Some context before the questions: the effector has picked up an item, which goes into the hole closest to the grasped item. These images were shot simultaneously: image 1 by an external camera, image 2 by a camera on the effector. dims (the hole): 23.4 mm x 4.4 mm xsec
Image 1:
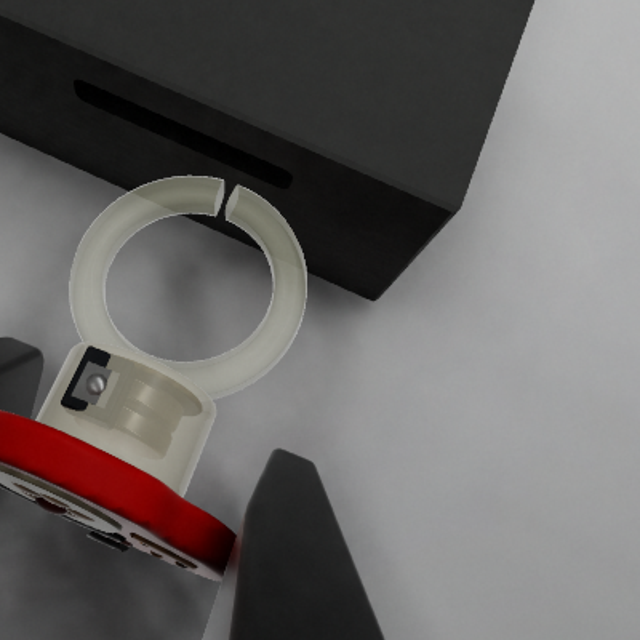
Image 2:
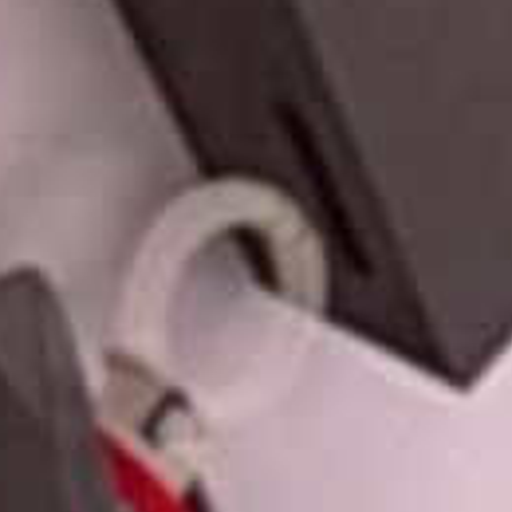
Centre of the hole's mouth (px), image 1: x=181, y=134
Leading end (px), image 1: x=231, y=187
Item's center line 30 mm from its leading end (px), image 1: x=104, y=468
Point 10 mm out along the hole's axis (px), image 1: x=134, y=221
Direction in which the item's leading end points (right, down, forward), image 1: [0.37, -0.80, 0.47]
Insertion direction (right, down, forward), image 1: [0.41, -0.82, 0.39]
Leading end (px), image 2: x=296, y=217
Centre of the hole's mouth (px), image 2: x=325, y=191
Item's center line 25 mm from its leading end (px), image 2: x=135, y=420
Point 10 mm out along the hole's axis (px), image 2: x=251, y=267
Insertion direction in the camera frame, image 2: [0.64, -0.69, 0.34]
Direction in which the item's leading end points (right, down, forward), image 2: [0.57, -0.74, 0.36]
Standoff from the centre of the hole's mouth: 0.4 mm
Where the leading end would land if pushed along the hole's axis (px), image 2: x=299, y=214
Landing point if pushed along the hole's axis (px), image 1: x=233, y=184
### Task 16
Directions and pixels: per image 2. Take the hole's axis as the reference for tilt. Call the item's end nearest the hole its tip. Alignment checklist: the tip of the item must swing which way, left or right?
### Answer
right
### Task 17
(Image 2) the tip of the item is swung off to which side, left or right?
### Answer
left
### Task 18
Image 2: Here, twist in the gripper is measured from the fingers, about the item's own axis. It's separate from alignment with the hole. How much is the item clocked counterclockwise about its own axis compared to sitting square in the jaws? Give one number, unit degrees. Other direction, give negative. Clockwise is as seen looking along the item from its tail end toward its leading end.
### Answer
1
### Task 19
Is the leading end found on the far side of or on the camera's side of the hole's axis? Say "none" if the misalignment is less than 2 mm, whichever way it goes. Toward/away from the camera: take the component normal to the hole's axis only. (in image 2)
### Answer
Far side
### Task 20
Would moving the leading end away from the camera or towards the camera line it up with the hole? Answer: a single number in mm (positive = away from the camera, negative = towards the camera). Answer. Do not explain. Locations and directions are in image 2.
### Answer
-8.6
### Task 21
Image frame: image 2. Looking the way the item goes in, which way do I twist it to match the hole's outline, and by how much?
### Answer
Clockwise, 8°
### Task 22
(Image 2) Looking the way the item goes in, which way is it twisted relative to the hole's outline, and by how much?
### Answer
Counterclockwise, 8°
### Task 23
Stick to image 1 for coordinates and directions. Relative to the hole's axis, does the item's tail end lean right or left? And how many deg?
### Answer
Right, 1°
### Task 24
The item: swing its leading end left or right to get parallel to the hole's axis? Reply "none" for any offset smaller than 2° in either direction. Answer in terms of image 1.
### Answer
none
